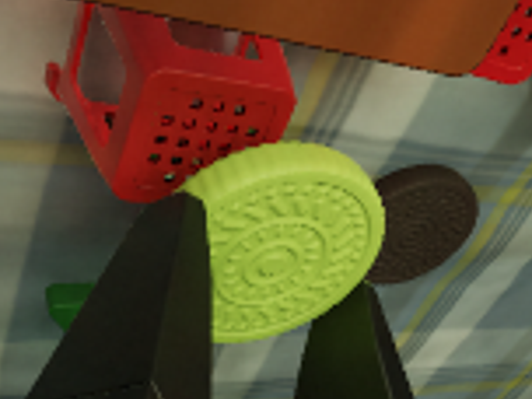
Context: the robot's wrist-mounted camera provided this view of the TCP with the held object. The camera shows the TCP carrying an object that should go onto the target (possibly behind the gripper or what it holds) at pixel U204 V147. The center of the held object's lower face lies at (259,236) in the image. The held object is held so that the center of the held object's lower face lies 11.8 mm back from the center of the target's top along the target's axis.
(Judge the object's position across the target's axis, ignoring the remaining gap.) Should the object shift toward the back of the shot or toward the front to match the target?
Toward the front

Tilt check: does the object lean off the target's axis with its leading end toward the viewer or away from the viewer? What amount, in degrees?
1° toward

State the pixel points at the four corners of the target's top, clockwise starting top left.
(148,63), (305,90), (248,212), (105,202)

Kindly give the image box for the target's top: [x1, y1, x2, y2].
[105, 63, 305, 212]

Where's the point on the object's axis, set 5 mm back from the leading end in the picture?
(268,256)

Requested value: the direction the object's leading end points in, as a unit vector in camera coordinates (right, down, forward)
[-0.35, -0.73, 0.59]

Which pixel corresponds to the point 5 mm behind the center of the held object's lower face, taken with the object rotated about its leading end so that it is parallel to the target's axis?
(268,256)

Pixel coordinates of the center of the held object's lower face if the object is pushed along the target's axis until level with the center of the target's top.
(240,194)
